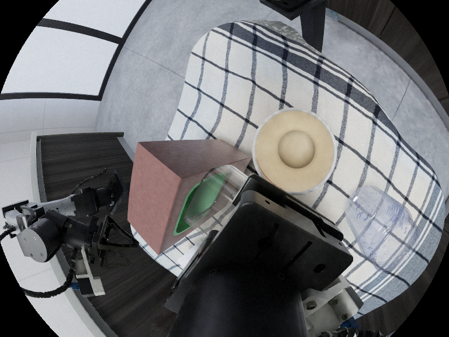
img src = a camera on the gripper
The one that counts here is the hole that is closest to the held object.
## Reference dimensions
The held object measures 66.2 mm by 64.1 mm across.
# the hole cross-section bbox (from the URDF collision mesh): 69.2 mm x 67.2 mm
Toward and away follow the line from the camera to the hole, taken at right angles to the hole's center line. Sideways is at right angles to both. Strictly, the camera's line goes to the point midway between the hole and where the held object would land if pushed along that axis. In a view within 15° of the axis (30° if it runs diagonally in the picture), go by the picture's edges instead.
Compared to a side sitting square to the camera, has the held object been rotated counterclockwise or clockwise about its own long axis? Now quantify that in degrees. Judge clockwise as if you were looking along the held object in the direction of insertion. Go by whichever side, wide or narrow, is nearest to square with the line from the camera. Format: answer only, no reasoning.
Counterclockwise, 26°
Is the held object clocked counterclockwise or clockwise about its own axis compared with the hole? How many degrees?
Clockwise, 7°
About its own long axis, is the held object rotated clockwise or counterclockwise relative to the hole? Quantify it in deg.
Clockwise, 7°
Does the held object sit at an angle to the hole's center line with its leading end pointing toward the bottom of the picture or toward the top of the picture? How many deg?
Up, 1°
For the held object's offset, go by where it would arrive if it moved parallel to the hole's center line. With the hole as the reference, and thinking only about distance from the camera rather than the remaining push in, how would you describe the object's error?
Closer to the camera than the target
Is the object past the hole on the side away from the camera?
No
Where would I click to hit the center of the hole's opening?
(201, 204)
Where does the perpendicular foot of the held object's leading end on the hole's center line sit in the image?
(203, 205)
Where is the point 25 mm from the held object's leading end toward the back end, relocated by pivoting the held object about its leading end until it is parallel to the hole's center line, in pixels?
(229, 206)
